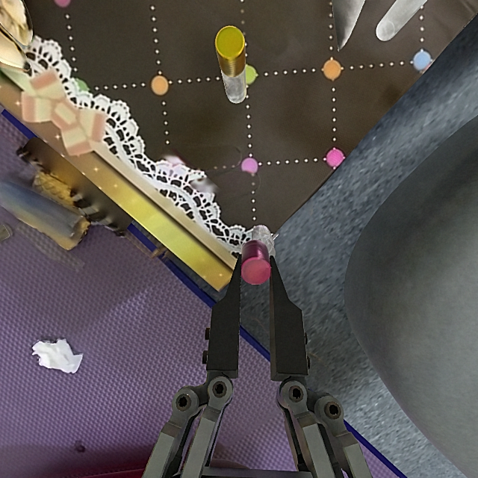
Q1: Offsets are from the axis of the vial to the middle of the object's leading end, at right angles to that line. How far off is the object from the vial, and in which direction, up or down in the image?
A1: 1.9 mm up
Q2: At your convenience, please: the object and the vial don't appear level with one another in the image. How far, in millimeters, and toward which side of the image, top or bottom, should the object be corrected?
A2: Toward the bottom, 1.9 mm
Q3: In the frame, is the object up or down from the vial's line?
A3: It's up from the line in the frame.
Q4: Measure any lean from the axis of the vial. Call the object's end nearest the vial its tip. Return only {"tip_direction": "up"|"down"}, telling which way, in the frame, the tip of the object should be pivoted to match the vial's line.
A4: {"tip_direction": "down"}
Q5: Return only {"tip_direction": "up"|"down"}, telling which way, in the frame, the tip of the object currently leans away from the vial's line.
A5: {"tip_direction": "up"}
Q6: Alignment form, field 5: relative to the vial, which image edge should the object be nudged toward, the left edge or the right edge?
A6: Right edge
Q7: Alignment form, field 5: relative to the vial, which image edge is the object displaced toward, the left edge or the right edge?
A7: Left edge
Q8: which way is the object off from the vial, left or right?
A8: left
